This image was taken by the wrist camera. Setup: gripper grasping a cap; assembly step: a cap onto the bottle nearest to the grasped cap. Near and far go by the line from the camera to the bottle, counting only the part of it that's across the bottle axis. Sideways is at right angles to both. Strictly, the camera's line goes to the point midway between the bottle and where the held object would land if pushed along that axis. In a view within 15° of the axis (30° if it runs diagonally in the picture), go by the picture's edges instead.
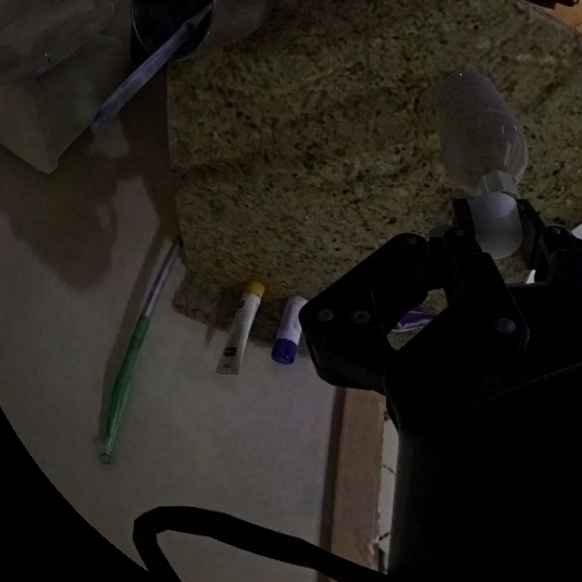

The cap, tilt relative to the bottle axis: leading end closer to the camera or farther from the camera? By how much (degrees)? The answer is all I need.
8.5° closer
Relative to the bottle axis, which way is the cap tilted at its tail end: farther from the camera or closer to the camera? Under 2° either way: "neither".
Farther
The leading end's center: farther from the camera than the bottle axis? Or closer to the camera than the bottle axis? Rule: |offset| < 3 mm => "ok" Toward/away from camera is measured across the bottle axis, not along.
Closer
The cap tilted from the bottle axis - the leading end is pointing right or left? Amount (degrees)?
4.4° right
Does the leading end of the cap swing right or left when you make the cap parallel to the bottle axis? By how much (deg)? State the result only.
4.4° left
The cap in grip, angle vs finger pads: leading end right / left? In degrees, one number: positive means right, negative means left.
-0.3
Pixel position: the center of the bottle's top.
(502, 206)
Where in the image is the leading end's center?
(490, 210)
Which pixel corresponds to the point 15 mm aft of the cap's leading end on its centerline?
(494, 234)
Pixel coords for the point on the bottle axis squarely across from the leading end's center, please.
(504, 212)
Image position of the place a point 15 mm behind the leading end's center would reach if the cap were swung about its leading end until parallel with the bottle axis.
(495, 230)
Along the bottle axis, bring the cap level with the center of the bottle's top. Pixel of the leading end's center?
(489, 204)
